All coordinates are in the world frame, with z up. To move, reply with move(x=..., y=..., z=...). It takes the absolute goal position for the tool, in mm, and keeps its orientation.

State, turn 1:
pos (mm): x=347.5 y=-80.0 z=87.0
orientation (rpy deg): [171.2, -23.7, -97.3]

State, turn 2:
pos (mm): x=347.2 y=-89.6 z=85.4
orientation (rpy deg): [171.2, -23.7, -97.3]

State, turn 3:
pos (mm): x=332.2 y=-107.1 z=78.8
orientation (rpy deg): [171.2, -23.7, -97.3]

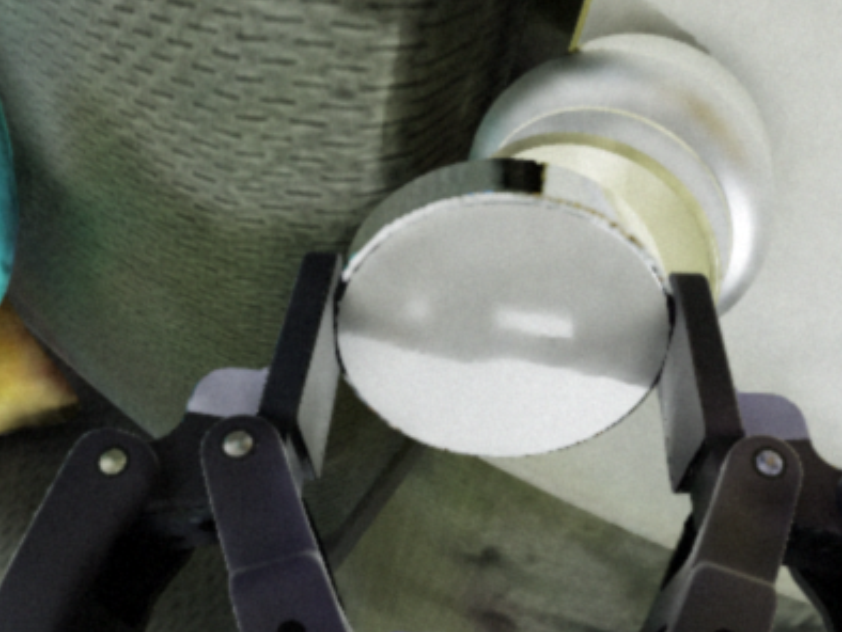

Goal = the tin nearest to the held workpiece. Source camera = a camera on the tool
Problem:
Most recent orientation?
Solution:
[171.2, -23.7, -97.3]
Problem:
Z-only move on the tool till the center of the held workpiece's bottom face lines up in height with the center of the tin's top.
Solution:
move(x=332.2, y=-107.1, z=59.4)
